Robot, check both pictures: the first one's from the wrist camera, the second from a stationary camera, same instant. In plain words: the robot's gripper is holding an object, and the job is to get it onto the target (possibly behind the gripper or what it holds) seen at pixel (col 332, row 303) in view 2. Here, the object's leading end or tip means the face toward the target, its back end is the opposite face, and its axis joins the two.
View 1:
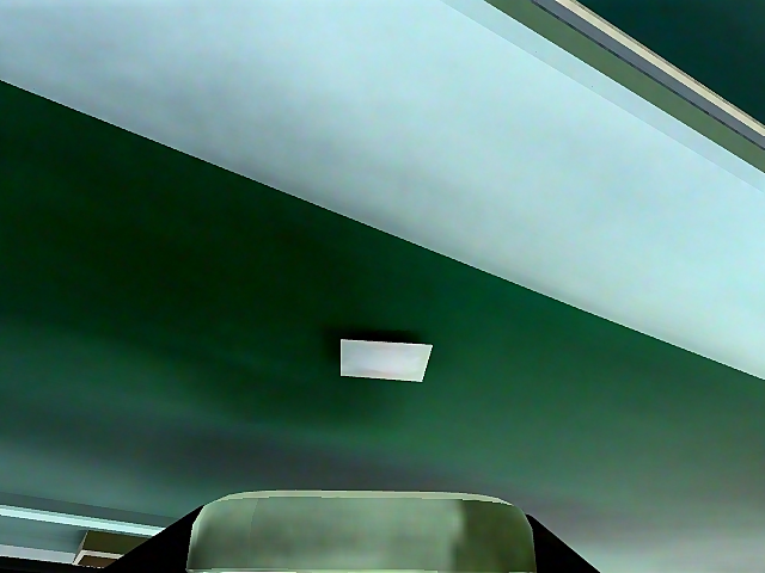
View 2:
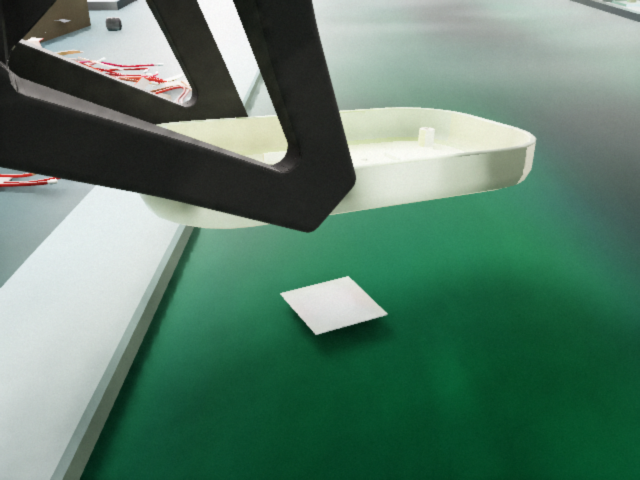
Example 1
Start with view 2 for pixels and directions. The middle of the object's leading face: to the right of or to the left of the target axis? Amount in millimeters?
0.5 mm right

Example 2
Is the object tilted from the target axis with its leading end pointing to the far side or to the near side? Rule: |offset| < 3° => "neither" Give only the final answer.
Near side

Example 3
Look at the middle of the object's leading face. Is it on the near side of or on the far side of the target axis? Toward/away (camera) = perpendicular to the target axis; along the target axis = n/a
Near side

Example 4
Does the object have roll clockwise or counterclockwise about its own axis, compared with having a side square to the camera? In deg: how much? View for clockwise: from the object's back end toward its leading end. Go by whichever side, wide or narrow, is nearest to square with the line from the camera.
27° counterclockwise

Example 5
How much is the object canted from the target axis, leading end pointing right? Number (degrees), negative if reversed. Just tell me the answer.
-2

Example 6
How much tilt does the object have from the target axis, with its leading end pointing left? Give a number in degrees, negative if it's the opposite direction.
2
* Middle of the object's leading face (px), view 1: [363, 520]
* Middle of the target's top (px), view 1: [383, 362]
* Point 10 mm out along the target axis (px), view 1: [380, 398]
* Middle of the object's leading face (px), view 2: [334, 177]
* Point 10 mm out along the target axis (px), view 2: [332, 272]
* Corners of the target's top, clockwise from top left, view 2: [280, 293], [348, 275], [388, 313], [314, 335]
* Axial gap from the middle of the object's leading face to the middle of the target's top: 38.8 mm
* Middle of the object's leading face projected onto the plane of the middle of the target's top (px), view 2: [334, 305]
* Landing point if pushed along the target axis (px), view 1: [377, 361]

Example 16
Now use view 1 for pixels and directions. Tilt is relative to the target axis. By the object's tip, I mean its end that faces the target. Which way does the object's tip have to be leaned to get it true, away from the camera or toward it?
Away
